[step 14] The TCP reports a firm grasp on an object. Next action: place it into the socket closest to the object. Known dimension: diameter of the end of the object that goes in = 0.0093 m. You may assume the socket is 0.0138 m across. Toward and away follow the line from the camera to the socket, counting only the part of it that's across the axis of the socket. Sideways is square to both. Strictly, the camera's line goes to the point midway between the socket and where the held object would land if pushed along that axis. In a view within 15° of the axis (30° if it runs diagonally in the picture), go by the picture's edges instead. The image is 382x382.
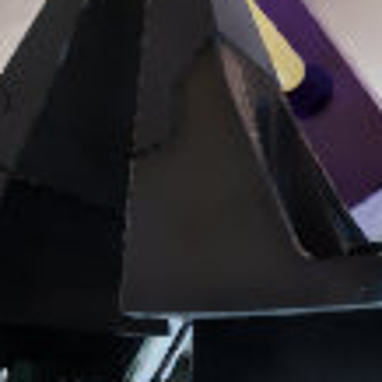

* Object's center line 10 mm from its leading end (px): [272, 58]
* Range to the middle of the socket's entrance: 19.6 cm
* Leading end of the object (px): [287, 74]
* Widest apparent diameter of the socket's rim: 60 px
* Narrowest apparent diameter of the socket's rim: 49 px
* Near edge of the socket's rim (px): [324, 108]
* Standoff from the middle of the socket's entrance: 6.2 mm

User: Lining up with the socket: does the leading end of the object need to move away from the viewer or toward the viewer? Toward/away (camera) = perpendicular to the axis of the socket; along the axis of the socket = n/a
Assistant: Toward
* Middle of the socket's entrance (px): [305, 91]
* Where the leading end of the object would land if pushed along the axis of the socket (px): [298, 84]
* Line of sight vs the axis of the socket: 32.1°
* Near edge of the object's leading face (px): [300, 85]

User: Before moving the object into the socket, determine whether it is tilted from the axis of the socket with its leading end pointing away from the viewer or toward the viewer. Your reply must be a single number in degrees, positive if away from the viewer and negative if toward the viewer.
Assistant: 4.6
